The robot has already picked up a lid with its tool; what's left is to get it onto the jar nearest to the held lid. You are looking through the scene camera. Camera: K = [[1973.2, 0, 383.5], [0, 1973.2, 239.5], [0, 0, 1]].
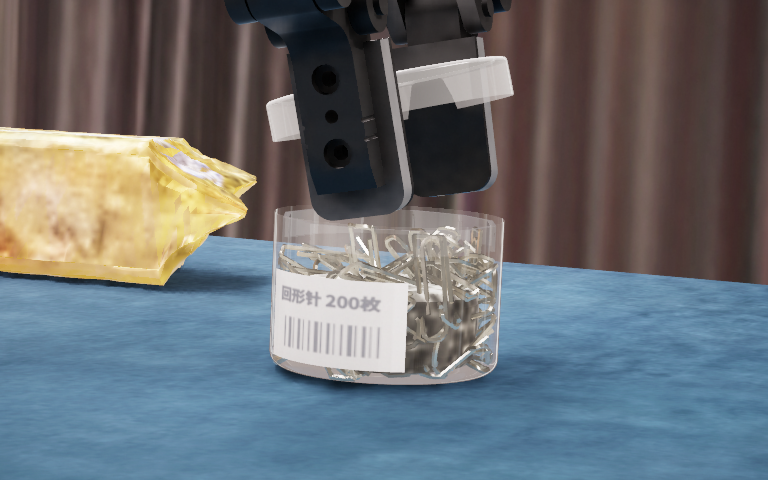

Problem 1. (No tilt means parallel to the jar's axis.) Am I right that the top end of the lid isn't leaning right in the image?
Yes

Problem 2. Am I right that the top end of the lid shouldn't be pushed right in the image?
No

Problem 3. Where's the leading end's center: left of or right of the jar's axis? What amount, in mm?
0.1 mm left

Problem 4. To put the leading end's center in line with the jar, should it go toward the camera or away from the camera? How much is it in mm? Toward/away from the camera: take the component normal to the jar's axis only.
Unclear from this view: probably between 4.0 mm toward and 6.0 mm away. A closer look or another angle would help.

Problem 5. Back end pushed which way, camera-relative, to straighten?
Toward the camera.

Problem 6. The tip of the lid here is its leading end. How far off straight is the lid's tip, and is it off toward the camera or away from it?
5°, toward the camera

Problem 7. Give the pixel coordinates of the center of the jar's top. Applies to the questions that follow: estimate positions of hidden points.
[389, 218]

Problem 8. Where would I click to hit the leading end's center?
[393, 118]

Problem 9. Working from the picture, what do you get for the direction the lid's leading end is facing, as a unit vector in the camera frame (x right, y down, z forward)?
[0.19, 0.98, 0.03]

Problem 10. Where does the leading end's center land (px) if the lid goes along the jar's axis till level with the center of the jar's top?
[388, 218]

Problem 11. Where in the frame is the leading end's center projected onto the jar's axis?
[393, 118]
